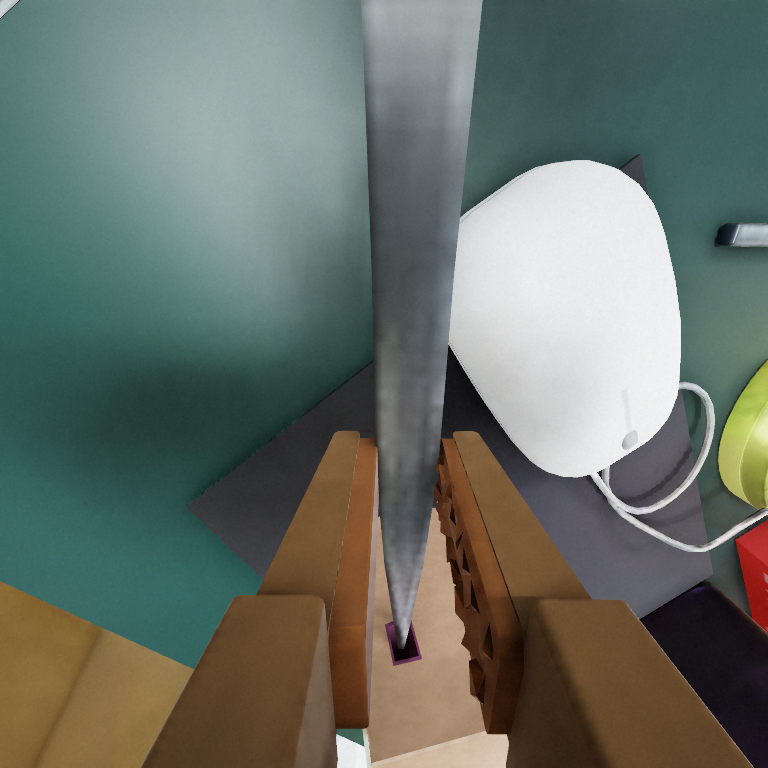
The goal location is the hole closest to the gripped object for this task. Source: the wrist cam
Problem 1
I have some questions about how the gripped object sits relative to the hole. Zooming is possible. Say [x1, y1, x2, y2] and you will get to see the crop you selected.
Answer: [360, 540, 500, 680]
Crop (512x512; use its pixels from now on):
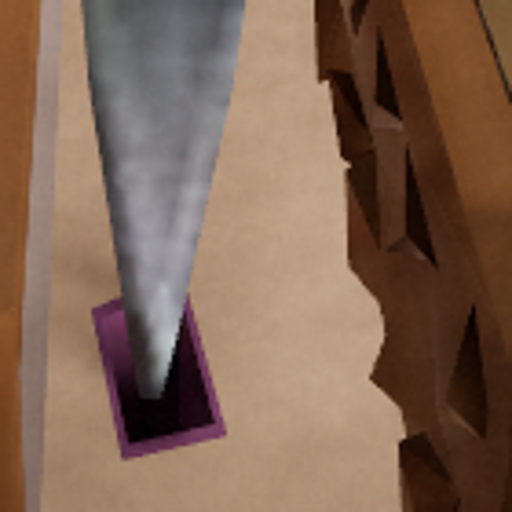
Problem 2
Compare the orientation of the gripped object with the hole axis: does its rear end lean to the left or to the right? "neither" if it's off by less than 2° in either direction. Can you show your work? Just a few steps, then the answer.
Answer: Leading end at (149, 344)
30 mm back along its center line: (155, 125)
If it were straight, that would be at (152, 53)
The difference has a component of 4.2 px to the right
At about 15.72 px/mm, that's 4.2 / 15.72 = 0.3 mm
Its rear end leans asin(0.3 / 30) = 1° that way, so its leading end points to the left
Answer: neither
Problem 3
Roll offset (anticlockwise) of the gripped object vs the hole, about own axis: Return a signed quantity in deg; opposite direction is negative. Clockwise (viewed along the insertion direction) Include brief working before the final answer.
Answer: Across its leading end, its midline runs from (137, 343) to (161, 344)
Matched to the hole, that would run from (137, 346) to (161, 341)
So it's rolled about 13° clockwise
Answer: -13
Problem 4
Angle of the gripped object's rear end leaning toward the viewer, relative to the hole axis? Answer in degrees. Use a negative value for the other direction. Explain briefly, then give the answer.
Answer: If it were straight, the gripped object would be seen about 32° from end-on
It's seen about 22° from end-on
Its rear end leans 32 - 22 = 10° toward the viewer, so its leading end points away from the viewer
Answer: 10
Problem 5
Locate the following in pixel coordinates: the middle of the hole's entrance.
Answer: (155, 367)
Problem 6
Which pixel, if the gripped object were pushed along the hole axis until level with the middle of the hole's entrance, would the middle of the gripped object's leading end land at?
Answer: (149, 359)
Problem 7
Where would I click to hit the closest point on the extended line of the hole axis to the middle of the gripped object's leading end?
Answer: (155, 351)
